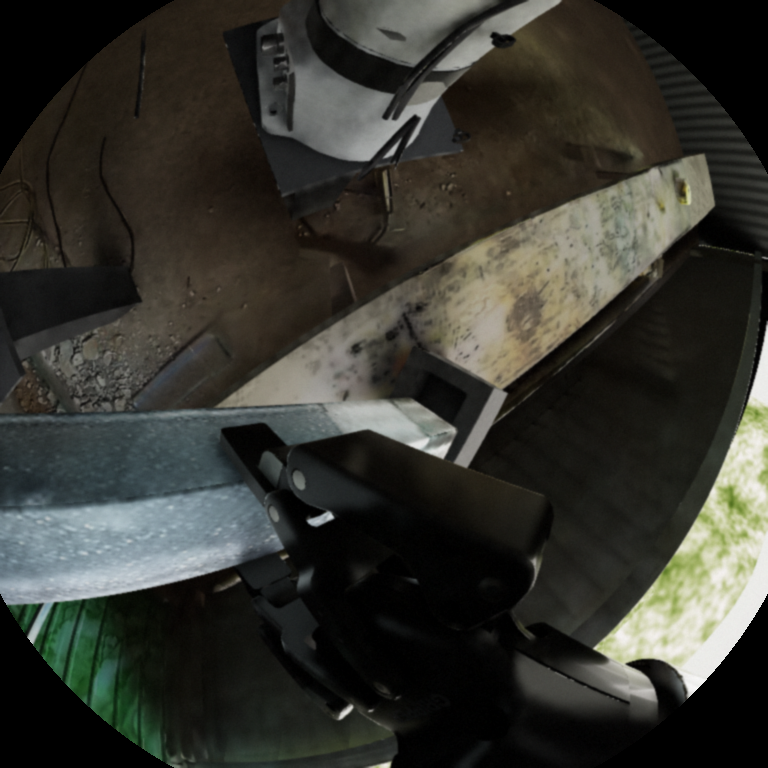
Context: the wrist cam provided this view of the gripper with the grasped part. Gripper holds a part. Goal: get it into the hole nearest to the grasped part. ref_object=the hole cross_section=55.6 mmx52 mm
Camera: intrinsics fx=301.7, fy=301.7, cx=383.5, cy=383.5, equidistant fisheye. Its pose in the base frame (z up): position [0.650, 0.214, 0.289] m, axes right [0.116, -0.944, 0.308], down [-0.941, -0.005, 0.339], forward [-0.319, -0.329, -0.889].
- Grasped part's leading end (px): [418, 441]
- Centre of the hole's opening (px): [429, 408]
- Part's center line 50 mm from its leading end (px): [375, 453]
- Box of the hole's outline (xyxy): [395, 367, 467, 452]
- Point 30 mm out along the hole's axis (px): [408, 405]
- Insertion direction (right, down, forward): [0.66, 0.14, 0.74]
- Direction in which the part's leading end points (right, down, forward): [0.64, 0.00, 0.77]
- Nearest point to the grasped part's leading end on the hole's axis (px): [413, 406]
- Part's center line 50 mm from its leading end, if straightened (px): [374, 442]
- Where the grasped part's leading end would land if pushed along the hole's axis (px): [434, 441]
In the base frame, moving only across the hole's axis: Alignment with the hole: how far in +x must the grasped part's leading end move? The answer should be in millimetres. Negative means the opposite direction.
22
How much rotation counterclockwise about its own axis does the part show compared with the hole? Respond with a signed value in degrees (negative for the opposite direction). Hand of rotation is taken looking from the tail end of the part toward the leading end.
-0.6
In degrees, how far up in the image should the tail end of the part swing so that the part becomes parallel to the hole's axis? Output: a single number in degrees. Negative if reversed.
8.0
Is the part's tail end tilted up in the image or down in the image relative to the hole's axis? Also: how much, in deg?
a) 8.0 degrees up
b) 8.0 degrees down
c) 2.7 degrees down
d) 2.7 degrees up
b
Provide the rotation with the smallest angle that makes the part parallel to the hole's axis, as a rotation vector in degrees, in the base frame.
[-4, 4, -6]
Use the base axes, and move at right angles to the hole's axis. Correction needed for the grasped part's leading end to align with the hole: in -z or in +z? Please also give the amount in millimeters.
-z, 17 mm
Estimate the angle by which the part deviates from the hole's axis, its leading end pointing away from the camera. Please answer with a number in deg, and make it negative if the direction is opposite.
2.0
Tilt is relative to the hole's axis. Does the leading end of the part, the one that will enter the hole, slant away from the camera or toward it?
away
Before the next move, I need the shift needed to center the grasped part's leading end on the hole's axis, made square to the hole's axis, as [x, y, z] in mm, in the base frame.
[22.1, 0.8, -17.4]
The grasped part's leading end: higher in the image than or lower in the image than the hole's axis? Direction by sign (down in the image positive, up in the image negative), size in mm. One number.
27
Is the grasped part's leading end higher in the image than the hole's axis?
No
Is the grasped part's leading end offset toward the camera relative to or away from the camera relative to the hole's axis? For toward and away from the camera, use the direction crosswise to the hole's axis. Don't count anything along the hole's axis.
Toward
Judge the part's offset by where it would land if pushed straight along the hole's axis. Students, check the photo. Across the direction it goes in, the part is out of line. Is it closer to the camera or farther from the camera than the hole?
Closer
